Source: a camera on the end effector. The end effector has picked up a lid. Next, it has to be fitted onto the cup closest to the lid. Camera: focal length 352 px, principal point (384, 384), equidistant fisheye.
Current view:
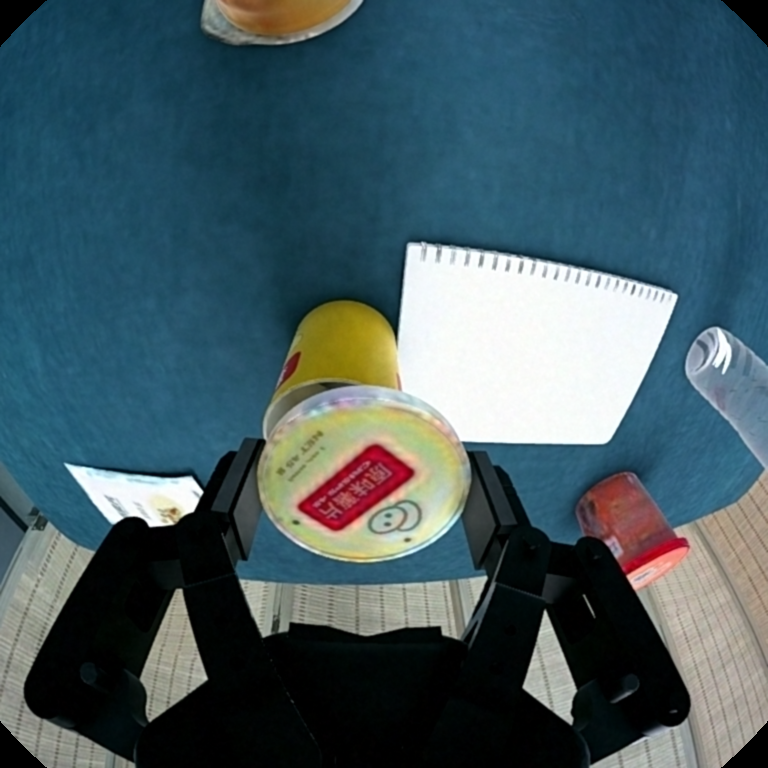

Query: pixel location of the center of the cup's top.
(335, 440)
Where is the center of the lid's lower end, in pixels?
(364, 479)
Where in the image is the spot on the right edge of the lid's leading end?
(462, 481)
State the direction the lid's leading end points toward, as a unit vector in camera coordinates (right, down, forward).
[-0.06, -0.40, 0.92]
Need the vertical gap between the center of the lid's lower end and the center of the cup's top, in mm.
36
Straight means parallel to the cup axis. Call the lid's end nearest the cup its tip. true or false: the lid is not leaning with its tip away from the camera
false
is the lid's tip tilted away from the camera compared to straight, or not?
yes
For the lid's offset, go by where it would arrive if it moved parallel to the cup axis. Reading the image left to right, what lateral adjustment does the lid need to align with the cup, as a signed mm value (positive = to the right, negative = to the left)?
-12 mm
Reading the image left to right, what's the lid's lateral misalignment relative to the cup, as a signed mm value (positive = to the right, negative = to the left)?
+12 mm
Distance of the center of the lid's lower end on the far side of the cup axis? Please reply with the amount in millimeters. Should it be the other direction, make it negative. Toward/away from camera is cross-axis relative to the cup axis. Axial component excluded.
-17
